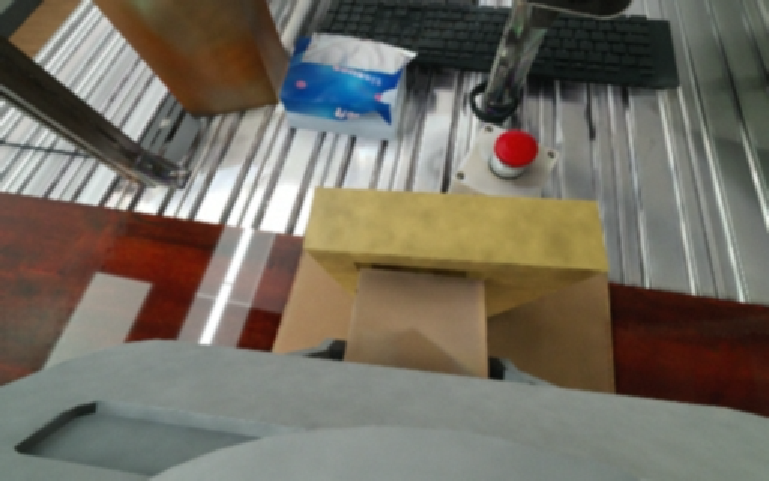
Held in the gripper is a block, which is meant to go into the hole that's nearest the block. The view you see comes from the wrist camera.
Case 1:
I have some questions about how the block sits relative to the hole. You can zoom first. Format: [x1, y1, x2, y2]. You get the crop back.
[290, 150, 560, 420]
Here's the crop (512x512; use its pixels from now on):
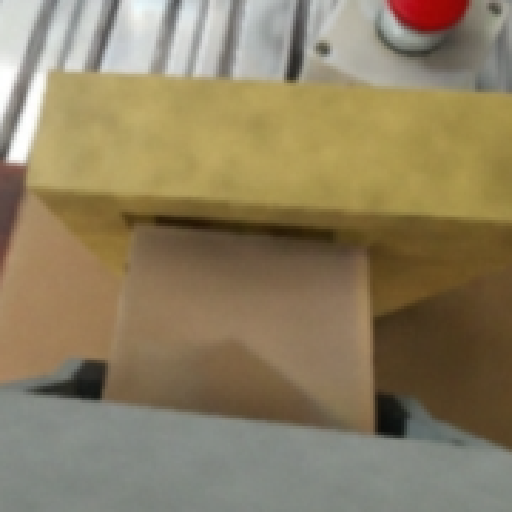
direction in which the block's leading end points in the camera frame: [0.13, -0.87, 0.47]
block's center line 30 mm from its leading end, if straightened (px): (236, 379)
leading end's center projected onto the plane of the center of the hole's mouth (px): (244, 255)
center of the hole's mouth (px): (243, 251)
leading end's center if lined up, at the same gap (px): (242, 267)
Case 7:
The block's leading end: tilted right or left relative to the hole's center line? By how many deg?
right, 1 degree
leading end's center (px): (243, 271)
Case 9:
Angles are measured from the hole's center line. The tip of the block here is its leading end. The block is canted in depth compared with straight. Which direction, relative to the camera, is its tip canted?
Away from the camera
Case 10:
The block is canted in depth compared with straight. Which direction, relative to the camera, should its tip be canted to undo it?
Toward the camera
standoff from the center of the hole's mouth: 4.7 mm
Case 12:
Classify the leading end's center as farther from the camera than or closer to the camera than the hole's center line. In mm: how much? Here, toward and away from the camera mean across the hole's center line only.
Unclear from this view: probably between 5.0 mm closer and 11.0 mm farther. I'd look again from closer, or from another side.
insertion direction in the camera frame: [0.10, -0.93, 0.35]
